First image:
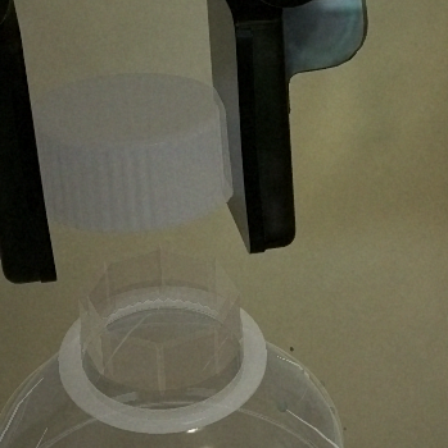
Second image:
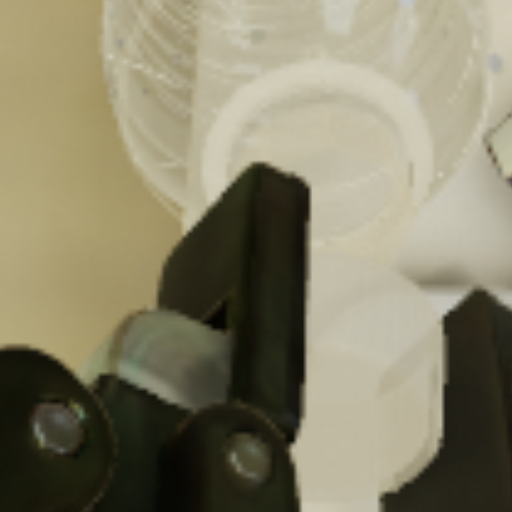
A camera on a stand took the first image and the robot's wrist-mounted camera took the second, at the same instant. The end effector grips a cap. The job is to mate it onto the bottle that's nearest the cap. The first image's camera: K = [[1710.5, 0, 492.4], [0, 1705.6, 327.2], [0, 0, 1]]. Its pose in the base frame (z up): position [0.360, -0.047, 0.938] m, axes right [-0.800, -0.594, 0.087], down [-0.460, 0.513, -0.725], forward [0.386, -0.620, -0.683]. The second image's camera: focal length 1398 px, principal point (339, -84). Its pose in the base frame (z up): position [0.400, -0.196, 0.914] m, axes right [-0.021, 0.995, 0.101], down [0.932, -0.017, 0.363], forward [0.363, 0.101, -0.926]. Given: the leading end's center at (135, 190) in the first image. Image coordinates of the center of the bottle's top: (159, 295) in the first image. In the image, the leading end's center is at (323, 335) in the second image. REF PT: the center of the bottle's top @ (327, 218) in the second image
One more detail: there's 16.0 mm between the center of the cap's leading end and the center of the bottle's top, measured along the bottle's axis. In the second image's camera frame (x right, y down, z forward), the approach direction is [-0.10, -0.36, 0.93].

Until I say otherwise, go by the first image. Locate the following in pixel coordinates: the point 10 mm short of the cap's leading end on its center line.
(129, 127)

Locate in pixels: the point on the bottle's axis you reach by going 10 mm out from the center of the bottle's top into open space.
(156, 245)

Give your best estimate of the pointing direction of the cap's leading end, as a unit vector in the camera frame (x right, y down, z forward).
[-0.01, 0.87, 0.49]

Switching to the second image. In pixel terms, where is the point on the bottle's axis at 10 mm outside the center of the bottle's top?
(334, 264)

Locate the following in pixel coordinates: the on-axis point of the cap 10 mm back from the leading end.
(317, 404)

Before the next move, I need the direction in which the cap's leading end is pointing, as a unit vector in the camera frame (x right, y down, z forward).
[0.06, -0.54, 0.84]

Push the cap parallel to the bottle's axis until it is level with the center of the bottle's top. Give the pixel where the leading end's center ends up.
(312, 256)

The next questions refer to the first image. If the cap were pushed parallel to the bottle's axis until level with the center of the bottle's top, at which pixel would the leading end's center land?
(141, 272)

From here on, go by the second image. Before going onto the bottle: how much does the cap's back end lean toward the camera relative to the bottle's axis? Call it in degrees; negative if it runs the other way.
-11

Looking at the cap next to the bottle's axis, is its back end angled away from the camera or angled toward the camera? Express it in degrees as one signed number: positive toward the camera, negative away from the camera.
-11

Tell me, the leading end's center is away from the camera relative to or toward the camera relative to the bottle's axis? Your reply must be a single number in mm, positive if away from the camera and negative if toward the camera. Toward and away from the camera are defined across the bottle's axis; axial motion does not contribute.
5

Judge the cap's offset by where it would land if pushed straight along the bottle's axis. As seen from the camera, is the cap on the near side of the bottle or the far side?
far

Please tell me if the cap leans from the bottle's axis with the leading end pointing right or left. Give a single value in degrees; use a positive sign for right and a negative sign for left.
10

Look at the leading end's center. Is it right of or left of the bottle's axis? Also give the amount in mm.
Left, 3 mm

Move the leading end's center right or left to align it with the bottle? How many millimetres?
Right, 3 mm
